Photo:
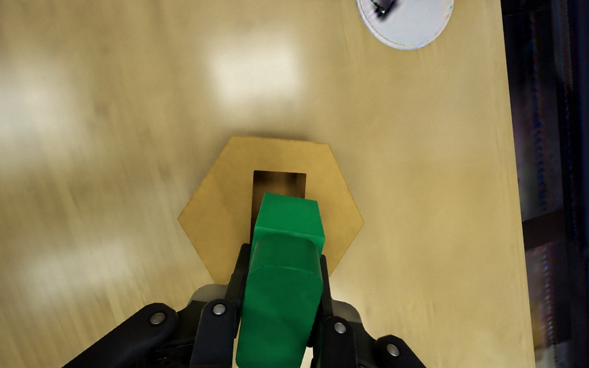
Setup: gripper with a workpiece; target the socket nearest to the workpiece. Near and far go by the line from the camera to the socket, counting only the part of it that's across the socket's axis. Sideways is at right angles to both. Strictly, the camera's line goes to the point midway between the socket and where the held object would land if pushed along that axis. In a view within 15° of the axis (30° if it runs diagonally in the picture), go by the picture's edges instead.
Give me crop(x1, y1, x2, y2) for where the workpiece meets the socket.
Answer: crop(140, 130, 370, 360)
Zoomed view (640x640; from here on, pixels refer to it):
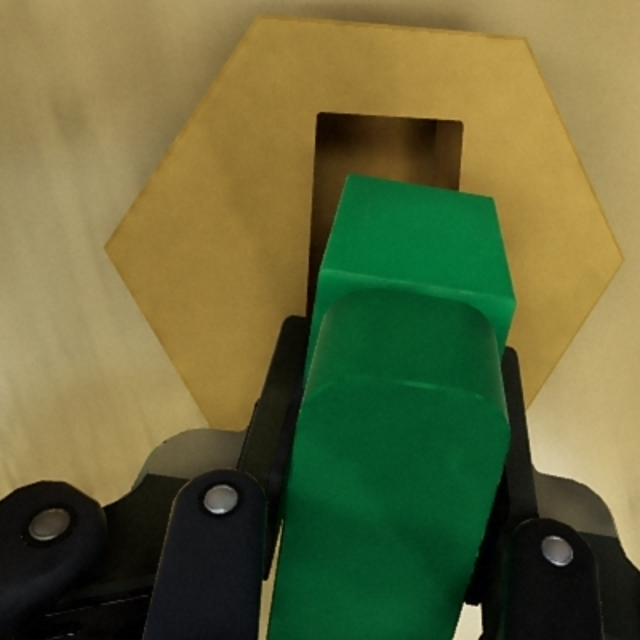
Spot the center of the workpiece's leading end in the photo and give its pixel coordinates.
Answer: (397, 311)
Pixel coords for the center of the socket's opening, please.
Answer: (383, 254)
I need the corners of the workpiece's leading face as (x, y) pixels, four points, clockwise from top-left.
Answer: (347, 172), (495, 197), (439, 430), (310, 411)
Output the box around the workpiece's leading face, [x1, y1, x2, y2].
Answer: [310, 172, 495, 430]
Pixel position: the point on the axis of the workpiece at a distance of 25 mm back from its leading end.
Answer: (391, 389)
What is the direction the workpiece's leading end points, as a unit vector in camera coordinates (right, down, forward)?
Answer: [0.00, -0.36, 0.93]
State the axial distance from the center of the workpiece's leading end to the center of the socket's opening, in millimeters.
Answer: 13.5
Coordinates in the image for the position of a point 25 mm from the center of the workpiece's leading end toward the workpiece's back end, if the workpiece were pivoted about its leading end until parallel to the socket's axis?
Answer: (413, 357)
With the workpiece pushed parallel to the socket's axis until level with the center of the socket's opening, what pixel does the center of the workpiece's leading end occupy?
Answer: (389, 292)
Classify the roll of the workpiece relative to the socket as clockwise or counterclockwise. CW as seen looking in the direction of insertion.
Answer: clockwise
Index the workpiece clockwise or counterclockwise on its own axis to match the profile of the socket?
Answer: counterclockwise
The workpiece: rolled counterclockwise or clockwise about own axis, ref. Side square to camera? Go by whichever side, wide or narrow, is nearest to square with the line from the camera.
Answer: clockwise
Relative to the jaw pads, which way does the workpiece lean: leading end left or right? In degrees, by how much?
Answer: 0.0 degrees
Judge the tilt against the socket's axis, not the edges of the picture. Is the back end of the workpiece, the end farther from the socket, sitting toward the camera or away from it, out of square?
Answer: Away from it
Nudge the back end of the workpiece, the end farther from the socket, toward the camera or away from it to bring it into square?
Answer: Toward the camera
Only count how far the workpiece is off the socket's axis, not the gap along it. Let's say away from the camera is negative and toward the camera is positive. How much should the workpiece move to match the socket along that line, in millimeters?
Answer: +9.5 mm
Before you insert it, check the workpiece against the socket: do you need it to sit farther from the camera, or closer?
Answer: Closer
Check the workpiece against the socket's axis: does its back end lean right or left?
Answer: left
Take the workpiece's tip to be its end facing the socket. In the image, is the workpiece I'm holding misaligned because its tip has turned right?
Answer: Yes
